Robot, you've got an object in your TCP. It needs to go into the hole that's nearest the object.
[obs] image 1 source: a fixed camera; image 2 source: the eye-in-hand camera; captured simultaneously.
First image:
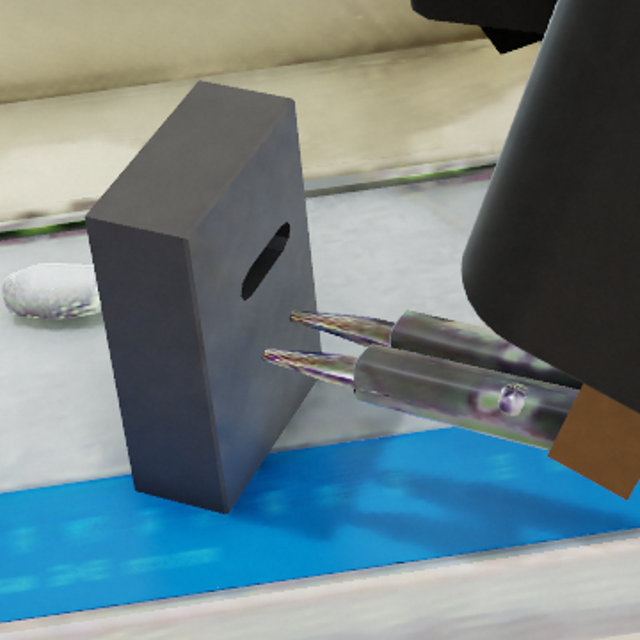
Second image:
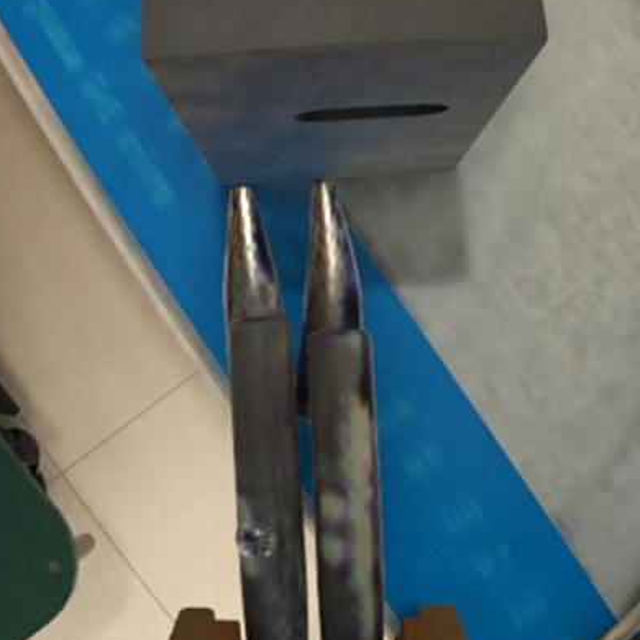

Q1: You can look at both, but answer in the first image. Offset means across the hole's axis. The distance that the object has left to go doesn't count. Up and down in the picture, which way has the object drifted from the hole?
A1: Down
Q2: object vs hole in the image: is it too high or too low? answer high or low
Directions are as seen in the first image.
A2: low
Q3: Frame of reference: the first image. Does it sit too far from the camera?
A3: No.
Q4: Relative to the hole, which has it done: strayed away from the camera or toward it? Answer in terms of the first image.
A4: toward
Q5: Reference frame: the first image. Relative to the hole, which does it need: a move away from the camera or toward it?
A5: away
